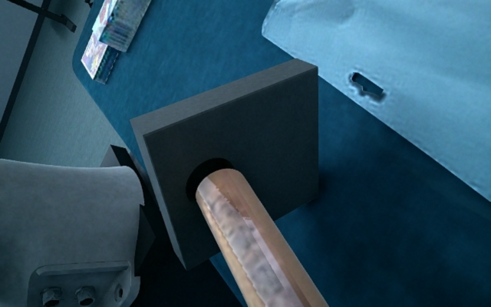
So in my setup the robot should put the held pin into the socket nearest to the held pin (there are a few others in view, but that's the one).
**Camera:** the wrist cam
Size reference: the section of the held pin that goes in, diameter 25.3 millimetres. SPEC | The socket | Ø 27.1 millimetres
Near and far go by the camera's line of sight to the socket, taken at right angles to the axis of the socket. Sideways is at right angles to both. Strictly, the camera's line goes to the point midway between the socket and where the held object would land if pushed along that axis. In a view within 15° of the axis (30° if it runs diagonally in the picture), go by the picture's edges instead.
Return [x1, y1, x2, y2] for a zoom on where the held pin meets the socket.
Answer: [130, 77, 360, 307]
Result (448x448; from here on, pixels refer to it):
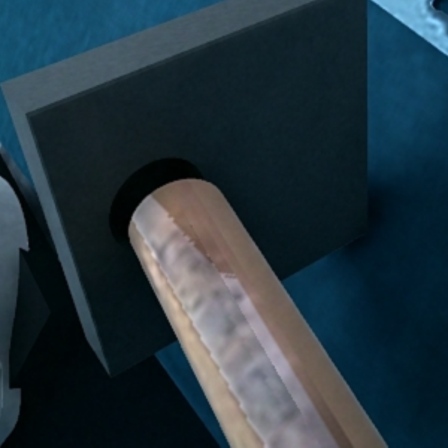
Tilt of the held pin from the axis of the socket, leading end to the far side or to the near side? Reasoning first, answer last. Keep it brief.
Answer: If it were straight, the held pin would be seen about 44° from end-on
It's seen about 50° from end-on
Its rear end leans 50 - 44 = 6° to the far side, so its leading end points to the near side
Final answer: near side
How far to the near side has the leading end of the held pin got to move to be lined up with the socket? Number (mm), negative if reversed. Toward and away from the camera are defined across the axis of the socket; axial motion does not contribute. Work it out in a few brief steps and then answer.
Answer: Leading end at [173, 213], socket at [159, 206]
Gap along the axis ≈ 3.5 mm
Pushed straight in, it lands at [167, 206]
Its miss has a component of 5.4 px to the far side
Scale that way ≈ 2.92 px/mm
Offset = 5.4 / 2.92 = 1.8 mm
Final answer: 1.8
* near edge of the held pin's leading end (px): [149, 189]
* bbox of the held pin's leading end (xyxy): [127, 175, 218, 248]
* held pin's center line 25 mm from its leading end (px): [216, 287]
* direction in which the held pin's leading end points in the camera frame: [-0.43, -0.61, 0.67]
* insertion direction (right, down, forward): [-0.53, -0.43, 0.73]
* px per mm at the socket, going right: 4.0
